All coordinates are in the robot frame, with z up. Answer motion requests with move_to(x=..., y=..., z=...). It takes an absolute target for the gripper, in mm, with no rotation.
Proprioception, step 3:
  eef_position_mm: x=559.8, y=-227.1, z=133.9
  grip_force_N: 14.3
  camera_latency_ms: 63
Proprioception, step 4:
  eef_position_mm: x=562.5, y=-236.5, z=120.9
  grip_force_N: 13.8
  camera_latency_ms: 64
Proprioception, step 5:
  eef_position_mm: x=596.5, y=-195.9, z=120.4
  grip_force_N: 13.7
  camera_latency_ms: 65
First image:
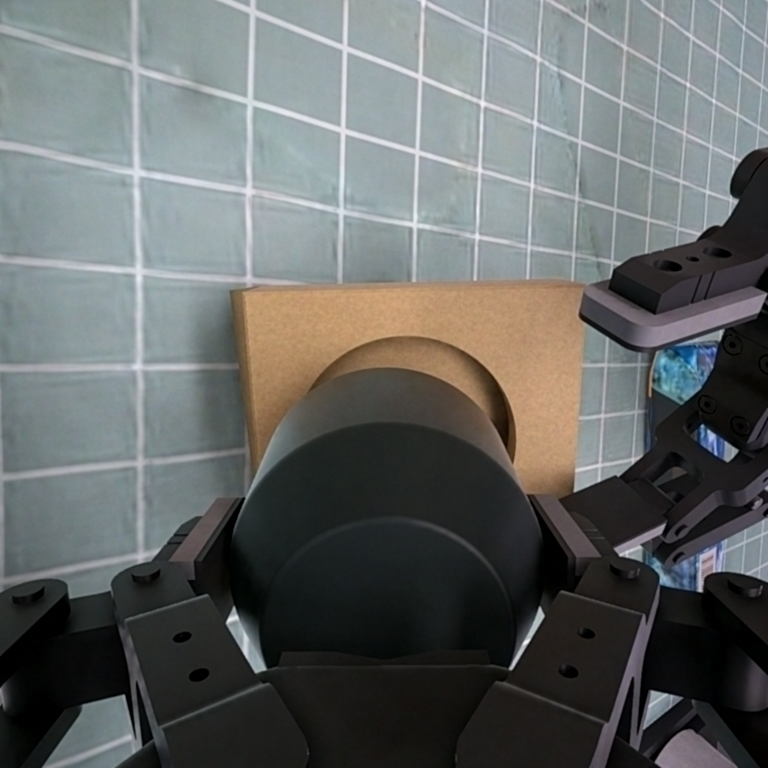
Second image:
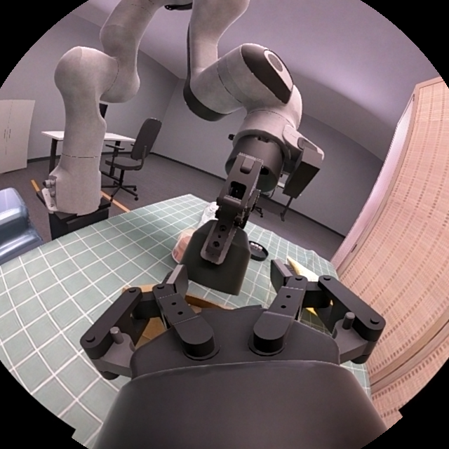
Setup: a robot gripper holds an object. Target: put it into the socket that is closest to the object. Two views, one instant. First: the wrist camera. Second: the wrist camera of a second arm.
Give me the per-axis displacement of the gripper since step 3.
x=36.7, y=31.2, z=-13.5
